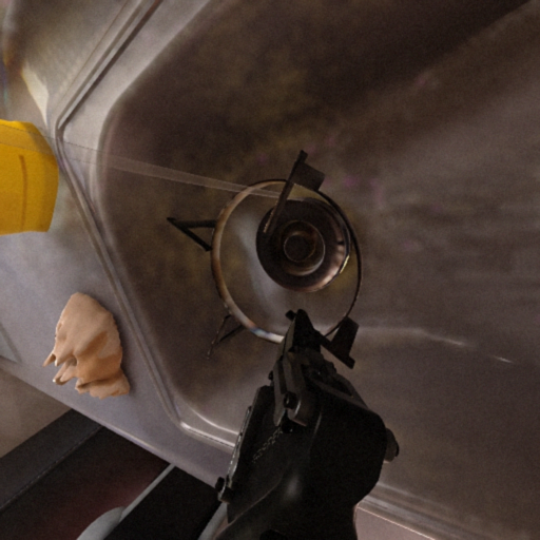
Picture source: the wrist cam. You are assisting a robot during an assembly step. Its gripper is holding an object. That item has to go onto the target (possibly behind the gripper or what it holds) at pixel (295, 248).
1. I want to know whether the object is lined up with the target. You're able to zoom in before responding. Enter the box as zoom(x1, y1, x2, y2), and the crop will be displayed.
zoom(120, 130, 390, 400)
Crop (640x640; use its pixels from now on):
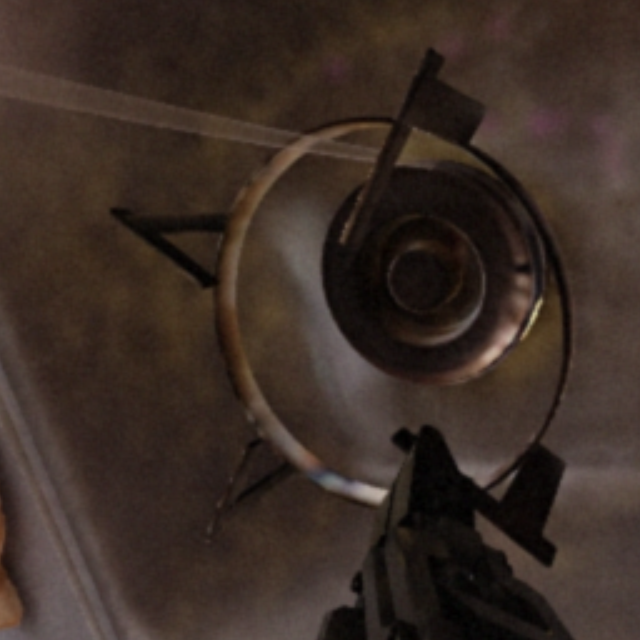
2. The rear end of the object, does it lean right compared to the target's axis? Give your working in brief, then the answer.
Leading end at (373, 322)
50 mm back along its center line: (315, 346)
If it were straight, that would be at (320, 357)
The difference has a component of 4.6 px left
At about 2.12 px/mm, that's 4.6 / 2.12 = 2.2 mm
Its rear end leans asin(2.2 / 50) = 3° that way, so its leading end points right
Answer: No
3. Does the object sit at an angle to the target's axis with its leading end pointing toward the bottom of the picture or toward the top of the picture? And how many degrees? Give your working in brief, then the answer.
Leading end at (373, 322)
50 mm back along its center line: (315, 346)
If it were straight, that would be at (320, 357)
The difference has a component of 10.5 px toward the top of the picture
At about 2.26 px/mm, that's 10.5 / 2.26 = 4.6 mm
Its rear end leans asin(4.6 / 50) = 5° that way, so its leading end points toward the bottom of the picture
Answer: 5° down
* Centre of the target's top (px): (415, 282)
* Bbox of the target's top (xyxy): [338, 191, 505, 365]
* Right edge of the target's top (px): (506, 293)
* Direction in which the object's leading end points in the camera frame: [0.50, -0.21, 0.84]
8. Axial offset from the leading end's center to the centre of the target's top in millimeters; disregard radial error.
Can't tell exactly from this far: probably 74 to 108 mm. A closer look would help.
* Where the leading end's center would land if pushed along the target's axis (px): (428, 285)
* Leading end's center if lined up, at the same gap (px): (357, 317)
